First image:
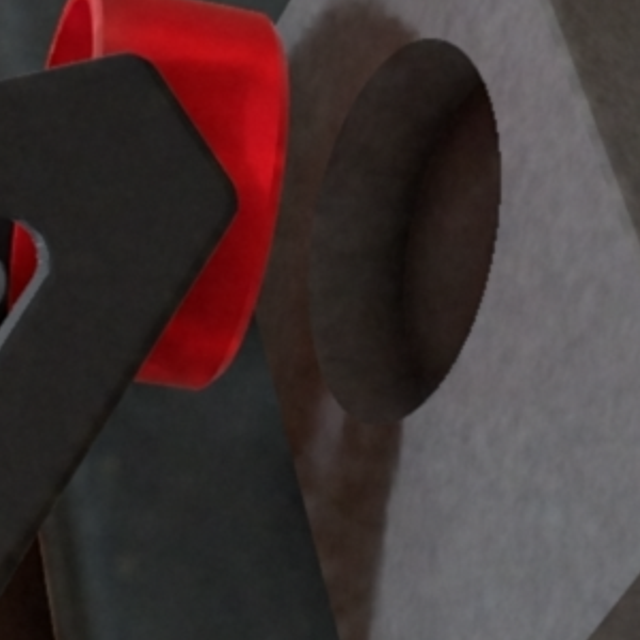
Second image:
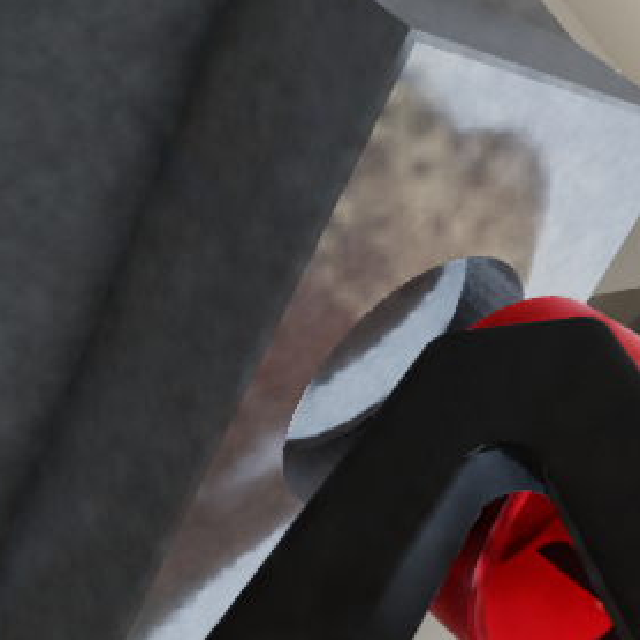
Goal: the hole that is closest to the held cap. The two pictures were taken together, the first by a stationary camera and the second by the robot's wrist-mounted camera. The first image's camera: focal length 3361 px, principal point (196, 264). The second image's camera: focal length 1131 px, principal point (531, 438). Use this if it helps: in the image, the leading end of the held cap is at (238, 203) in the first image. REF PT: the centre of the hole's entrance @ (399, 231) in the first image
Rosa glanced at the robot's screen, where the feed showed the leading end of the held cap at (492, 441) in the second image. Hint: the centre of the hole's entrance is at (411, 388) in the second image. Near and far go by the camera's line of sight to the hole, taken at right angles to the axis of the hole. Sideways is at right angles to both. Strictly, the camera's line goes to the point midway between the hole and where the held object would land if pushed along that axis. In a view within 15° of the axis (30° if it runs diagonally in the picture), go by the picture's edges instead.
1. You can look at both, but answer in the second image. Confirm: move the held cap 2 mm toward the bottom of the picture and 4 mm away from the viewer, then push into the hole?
Not yet. Tilt the held cap's rear end 4° toward the bottom of the picture and 12° away from the viewer, pivoting on its leading end. Then make that move, and push it straight in.
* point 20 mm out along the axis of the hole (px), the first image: (176, 191)
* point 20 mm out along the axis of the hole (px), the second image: (549, 516)
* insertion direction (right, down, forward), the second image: [-0.69, -0.62, 0.37]
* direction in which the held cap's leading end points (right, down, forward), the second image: [-0.67, -0.49, 0.55]
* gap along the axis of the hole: 12 mm
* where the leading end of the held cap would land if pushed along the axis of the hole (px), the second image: (406, 362)
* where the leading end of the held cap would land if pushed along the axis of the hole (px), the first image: (373, 227)
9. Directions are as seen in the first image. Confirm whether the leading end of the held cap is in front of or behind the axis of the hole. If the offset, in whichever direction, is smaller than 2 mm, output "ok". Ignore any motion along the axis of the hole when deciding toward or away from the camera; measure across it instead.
behind
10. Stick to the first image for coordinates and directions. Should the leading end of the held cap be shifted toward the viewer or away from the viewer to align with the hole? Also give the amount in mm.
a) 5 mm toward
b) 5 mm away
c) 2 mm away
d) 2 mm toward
a
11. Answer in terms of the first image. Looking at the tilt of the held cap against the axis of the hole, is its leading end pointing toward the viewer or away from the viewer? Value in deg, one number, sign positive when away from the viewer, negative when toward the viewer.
-13
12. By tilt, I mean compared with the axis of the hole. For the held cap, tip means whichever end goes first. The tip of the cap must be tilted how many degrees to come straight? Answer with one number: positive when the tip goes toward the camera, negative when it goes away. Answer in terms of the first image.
-13°
